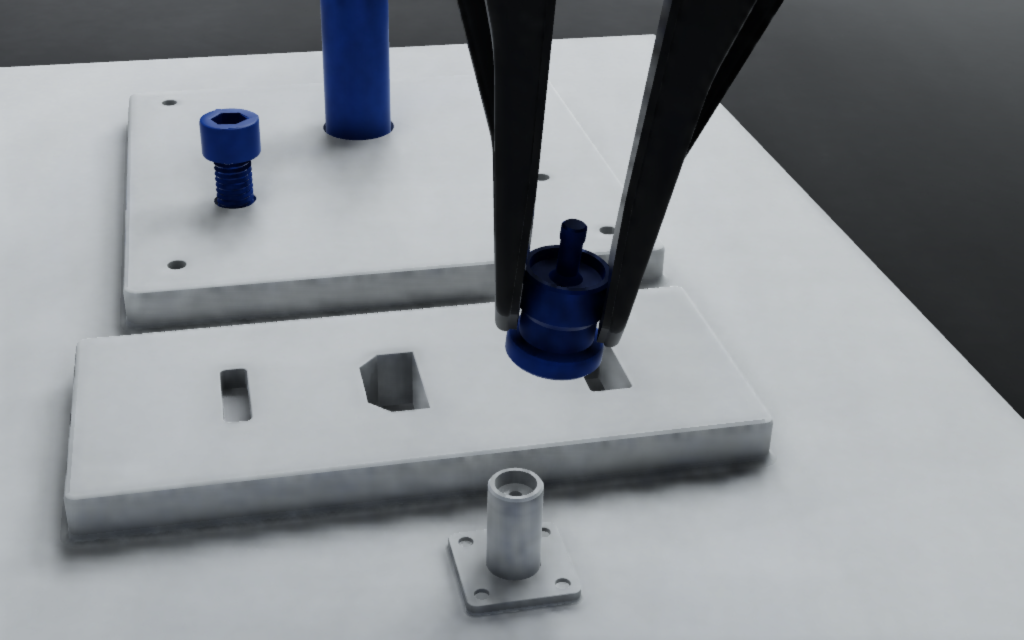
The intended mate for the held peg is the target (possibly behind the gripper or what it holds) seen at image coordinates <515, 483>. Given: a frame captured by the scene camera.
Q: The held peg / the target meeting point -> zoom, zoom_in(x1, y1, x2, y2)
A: zoom_in(360, 120, 790, 550)
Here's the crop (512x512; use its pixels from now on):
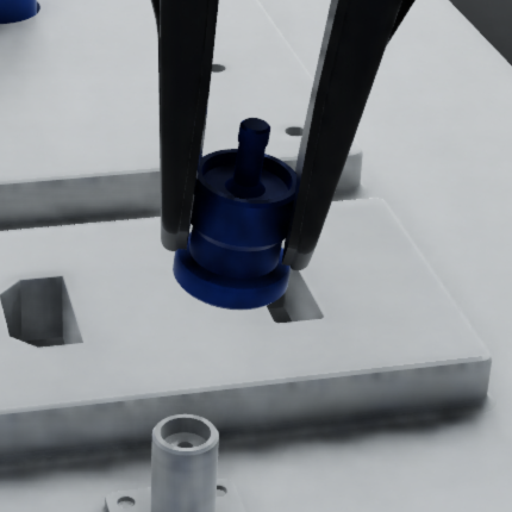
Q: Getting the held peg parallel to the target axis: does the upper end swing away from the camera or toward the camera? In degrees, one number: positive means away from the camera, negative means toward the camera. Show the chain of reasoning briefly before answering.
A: If it were straight, the held peg would be seen about 59° from end-on
It's seen about 56° from end-on
Its upper end leans 59 - 56 = 3° toward the camera, so its leading end points away from the camera
Final answer: 3
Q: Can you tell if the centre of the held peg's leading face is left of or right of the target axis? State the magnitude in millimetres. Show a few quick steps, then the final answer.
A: Leading end at (230, 277), target at (185, 432)
Gap along the axis ≈ 18.3 mm
Pushed straight on, it lands at (224, 400)
Its miss has a component of 37.6 px right
Scale that way ≈ 7.95 px/mm
Offset = 37.6 / 7.95 = 4.7 mm
Final answer: right, 4.7 mm
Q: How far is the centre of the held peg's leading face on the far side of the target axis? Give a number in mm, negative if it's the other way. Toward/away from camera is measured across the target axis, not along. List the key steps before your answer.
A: Leading end at (230, 277), target at (185, 432)
Gap along the axis ≈ 18.3 mm
Pushed straight on, it lands at (224, 400)
Its miss has a component of 33.7 px away from the camera
Scale that way ≈ 4.69 px/mm
Offset = 33.7 / 4.69 = 7.2 mm
Final answer: 7.2
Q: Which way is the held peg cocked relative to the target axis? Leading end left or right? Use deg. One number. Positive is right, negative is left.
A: -6
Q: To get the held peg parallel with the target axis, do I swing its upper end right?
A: no
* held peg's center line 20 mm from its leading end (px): (253, 136)
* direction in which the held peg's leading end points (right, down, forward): [-0.12, 0.83, 0.54]
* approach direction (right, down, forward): [-0.02, 0.87, 0.50]
